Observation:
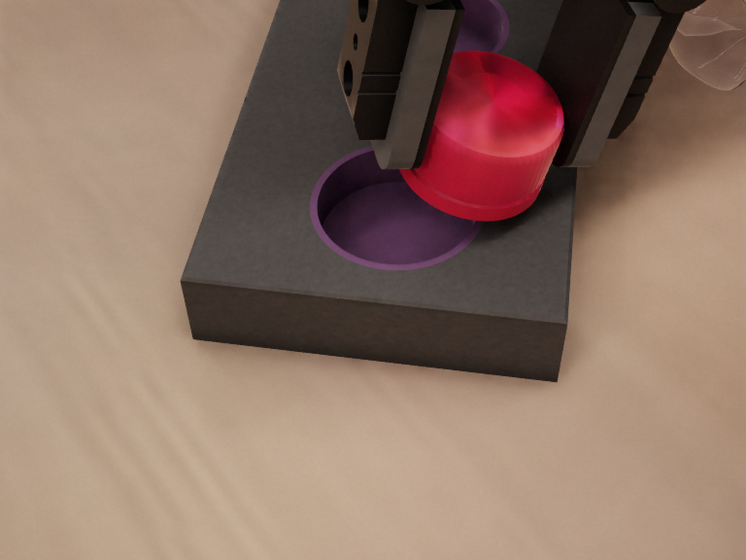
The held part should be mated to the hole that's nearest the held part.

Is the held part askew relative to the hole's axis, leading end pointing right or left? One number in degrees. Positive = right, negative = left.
-13
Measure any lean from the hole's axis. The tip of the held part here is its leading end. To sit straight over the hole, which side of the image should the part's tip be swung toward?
Right
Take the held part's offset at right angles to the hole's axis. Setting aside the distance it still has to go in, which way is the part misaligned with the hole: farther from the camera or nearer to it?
Farther
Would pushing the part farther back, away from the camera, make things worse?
Yes
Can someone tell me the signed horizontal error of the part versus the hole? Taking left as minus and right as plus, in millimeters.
+14.2 mm
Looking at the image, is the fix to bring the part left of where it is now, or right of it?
The fix is to bring it left.
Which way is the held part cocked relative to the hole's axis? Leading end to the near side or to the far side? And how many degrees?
2 degrees to the far side
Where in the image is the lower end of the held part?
(469, 163)
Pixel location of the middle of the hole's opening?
(397, 203)
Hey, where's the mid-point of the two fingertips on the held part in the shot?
(482, 112)
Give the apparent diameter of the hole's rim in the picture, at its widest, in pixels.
161
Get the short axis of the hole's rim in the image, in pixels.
116
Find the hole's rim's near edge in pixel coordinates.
(393, 264)
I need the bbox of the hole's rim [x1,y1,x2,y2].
[317, 148, 477, 264]
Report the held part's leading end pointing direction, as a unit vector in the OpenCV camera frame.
[-0.20, 0.61, 0.77]
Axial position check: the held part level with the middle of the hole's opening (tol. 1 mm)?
no
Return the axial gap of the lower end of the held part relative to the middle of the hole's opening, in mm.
8.7
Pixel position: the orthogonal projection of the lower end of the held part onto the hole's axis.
(397, 172)
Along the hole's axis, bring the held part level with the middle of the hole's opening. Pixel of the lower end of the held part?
(467, 194)
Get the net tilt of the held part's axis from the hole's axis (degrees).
13
